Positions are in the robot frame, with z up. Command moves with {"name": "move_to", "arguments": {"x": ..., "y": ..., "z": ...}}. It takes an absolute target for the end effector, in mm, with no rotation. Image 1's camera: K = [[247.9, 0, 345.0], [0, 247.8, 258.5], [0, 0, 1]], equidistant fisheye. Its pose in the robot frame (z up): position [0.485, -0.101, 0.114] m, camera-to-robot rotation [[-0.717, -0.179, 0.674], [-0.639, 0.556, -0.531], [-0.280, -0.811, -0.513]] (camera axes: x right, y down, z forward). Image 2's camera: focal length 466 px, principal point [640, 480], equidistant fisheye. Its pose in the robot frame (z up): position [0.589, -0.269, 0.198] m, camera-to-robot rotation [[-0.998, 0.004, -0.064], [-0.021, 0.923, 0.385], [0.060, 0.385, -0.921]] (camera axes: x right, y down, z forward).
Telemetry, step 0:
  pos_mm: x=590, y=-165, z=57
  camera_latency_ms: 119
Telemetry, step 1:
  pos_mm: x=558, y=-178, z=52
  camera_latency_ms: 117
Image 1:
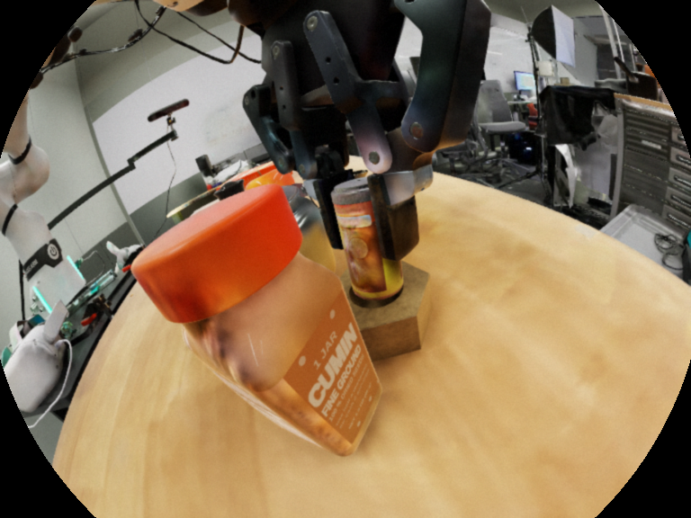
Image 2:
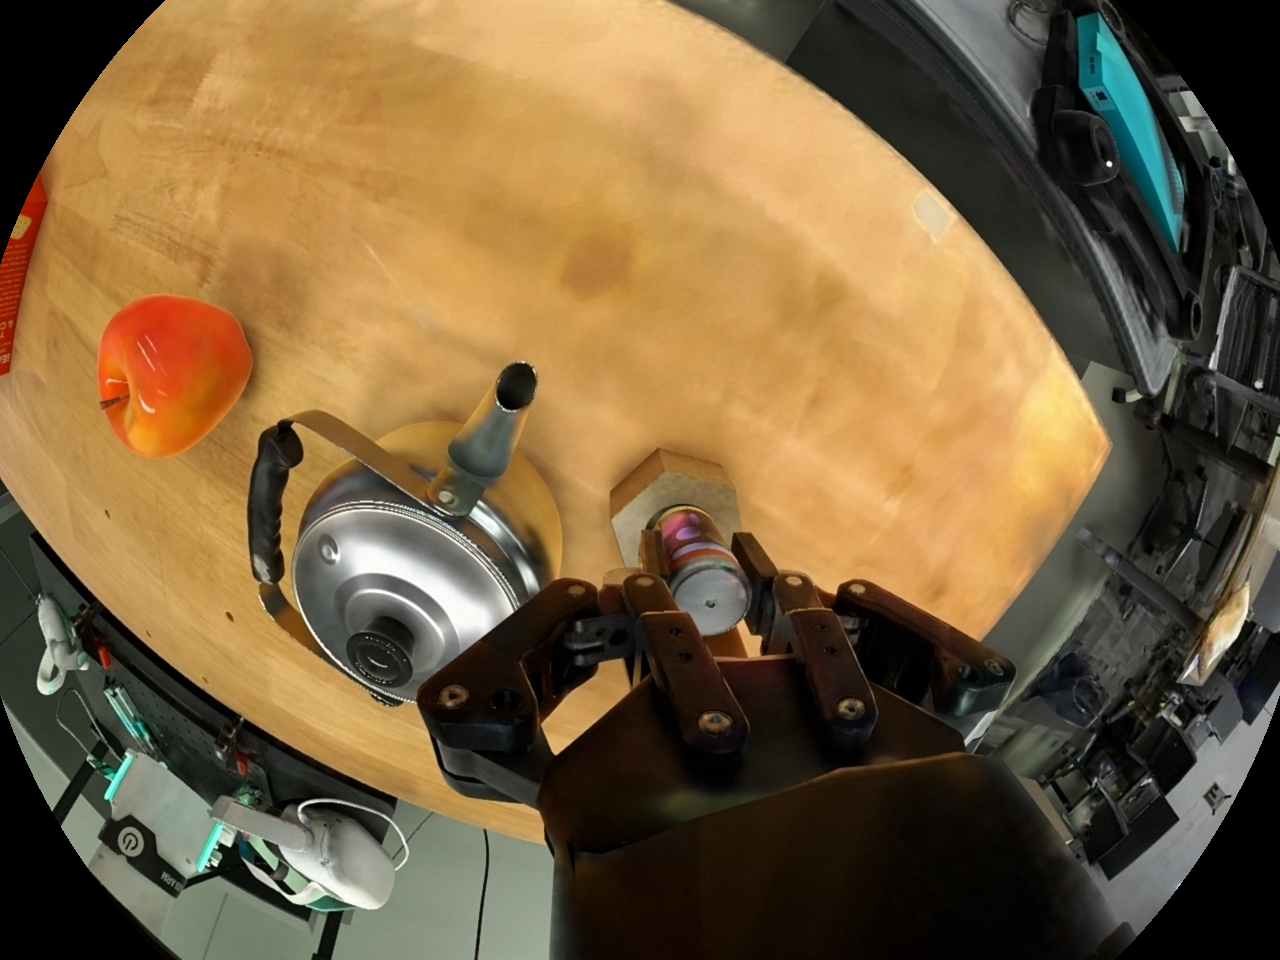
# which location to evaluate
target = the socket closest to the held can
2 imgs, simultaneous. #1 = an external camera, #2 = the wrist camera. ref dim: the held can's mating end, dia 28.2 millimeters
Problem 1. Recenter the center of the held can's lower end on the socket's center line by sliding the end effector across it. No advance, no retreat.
{"name": "move_to", "arguments": {"x": 559, "y": -177, "z": 52}}
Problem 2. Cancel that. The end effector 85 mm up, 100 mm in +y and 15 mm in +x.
{"name": "move_to", "arguments": {"x": 573, "y": -78, "z": 137}}
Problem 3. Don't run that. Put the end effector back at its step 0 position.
{"name": "move_to", "arguments": {"x": 590, "y": -165, "z": 57}}
